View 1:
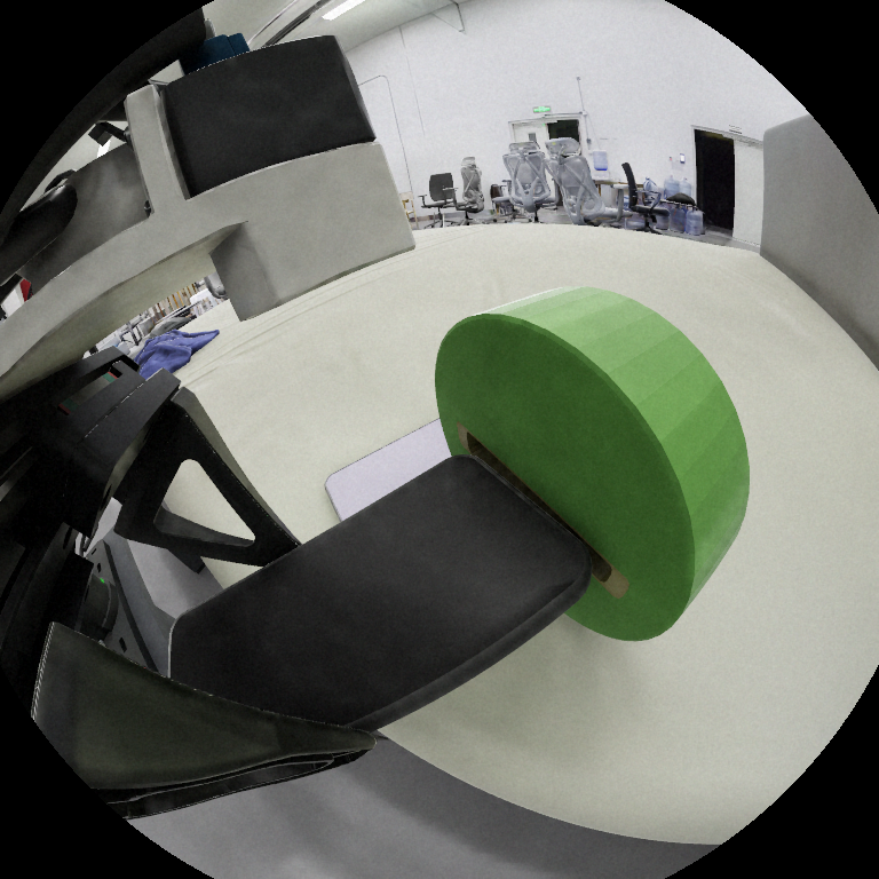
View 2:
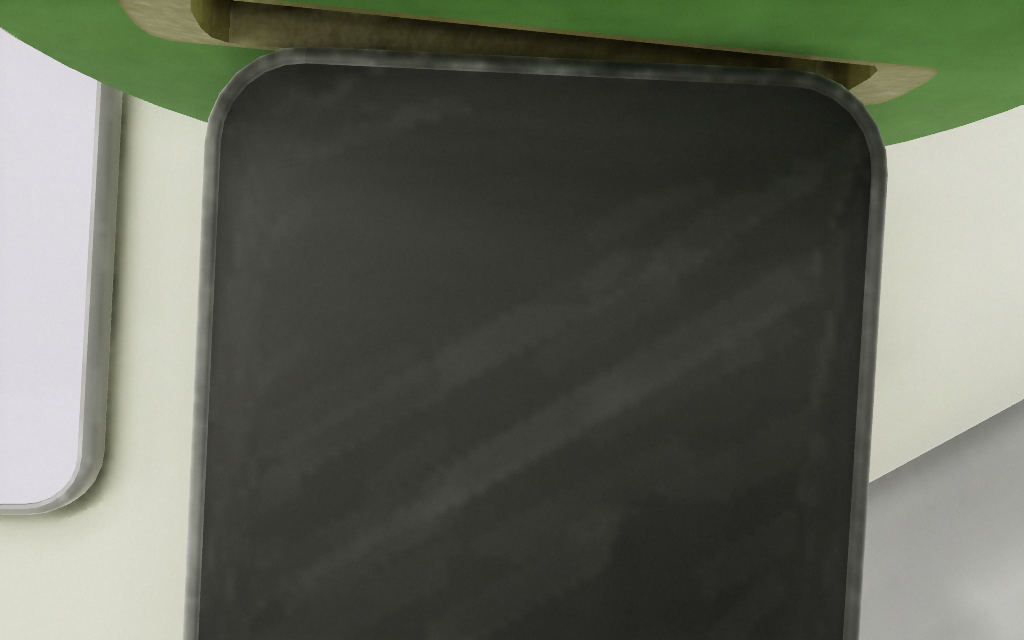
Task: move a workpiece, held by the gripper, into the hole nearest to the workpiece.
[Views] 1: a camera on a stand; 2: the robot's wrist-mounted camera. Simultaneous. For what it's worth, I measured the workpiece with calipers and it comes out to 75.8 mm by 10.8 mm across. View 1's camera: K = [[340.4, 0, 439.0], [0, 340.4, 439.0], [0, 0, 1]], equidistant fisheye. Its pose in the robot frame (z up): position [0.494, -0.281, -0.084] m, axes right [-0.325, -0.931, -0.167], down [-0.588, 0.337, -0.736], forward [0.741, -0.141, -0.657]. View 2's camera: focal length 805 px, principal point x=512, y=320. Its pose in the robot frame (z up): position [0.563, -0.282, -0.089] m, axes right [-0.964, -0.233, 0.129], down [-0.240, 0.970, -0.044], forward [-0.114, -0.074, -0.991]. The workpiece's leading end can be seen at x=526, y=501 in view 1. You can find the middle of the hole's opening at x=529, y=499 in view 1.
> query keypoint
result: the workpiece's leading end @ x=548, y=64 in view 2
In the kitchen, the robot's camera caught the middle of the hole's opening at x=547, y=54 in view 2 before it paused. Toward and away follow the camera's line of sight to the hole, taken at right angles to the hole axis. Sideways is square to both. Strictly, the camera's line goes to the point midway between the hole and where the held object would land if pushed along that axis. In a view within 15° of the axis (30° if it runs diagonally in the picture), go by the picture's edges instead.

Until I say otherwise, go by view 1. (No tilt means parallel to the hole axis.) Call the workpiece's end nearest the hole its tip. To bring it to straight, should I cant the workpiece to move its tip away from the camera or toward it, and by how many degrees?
Tip away from the camera, 4°

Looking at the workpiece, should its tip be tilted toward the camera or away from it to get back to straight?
away

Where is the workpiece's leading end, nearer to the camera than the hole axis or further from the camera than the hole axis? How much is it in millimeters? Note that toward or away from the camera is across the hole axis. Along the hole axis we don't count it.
0 mm

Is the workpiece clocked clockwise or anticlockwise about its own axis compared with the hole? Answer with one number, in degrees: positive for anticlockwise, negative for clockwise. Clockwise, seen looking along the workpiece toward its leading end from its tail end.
9

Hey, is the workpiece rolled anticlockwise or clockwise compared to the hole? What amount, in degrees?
anticlockwise, 9 deg

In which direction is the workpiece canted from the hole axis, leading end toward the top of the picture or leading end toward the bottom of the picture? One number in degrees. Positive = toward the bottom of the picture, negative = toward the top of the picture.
-2

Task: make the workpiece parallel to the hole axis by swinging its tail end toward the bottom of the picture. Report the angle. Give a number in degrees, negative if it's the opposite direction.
-2
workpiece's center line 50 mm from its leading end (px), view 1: x=400, y=584
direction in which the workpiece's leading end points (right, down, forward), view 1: [0.84, -0.49, 0.23]
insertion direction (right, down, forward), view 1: [0.85, -0.44, 0.28]
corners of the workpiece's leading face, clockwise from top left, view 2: x=257, y=36, x=845, y=63, x=812, y=89, x=285, y=64
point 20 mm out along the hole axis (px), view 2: x=539, y=227
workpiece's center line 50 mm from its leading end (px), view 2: x=524, y=499
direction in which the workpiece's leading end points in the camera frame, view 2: [0.05, -1.00, -0.02]
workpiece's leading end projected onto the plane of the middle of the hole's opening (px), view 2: x=548, y=53
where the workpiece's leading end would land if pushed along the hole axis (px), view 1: x=529, y=499
